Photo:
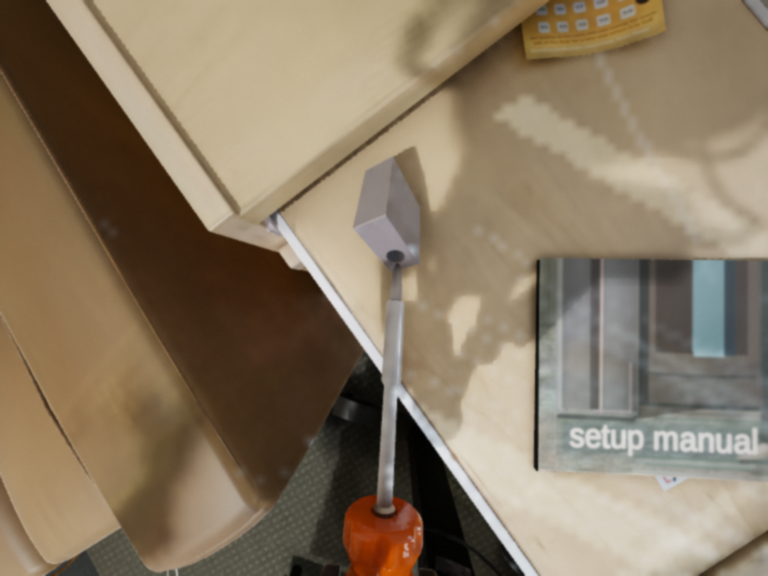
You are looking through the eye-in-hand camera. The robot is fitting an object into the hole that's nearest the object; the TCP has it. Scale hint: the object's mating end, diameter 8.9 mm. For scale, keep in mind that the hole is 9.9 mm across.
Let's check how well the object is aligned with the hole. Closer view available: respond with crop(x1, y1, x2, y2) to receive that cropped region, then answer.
crop(340, 210, 440, 310)
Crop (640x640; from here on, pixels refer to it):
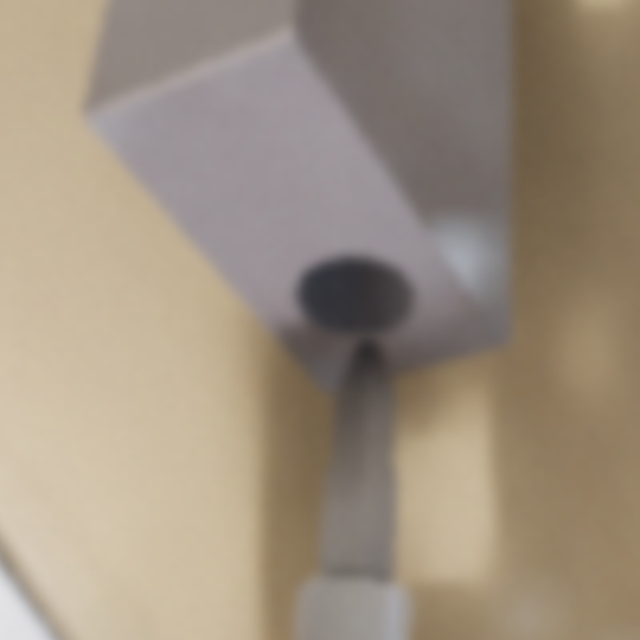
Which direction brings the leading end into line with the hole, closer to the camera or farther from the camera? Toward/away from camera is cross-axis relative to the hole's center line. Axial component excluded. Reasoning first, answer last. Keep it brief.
Leading end at (368, 344), hole at (355, 297)
Gap along the axis ≈ 1.5 mm
Pushed straight in, it lands at (369, 330)
Its miss has a component of 32.6 px farther from the camera
Scale that way ≈ 7.67 px/mm
Offset = 32.6 / 7.67 = 4.3 mm
Answer: closer
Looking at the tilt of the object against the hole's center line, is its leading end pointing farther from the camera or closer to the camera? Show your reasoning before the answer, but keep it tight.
If it were straight, the object would be seen about 52° from end-on
It's seen about 64° from end-on
Its back end leans 64 - 52 = 12° farther from the camera, so its leading end points closer to the camera
Answer: closer
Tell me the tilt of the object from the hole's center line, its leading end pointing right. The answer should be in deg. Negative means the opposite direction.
-1
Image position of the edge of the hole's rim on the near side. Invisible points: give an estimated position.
(358, 256)
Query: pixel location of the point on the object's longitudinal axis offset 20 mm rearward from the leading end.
(356, 570)
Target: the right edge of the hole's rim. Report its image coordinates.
(416, 301)
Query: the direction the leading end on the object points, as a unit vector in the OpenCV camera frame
[0.07, -0.94, 0.34]
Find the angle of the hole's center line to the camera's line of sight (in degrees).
50°
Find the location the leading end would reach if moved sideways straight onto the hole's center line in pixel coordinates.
(354, 310)
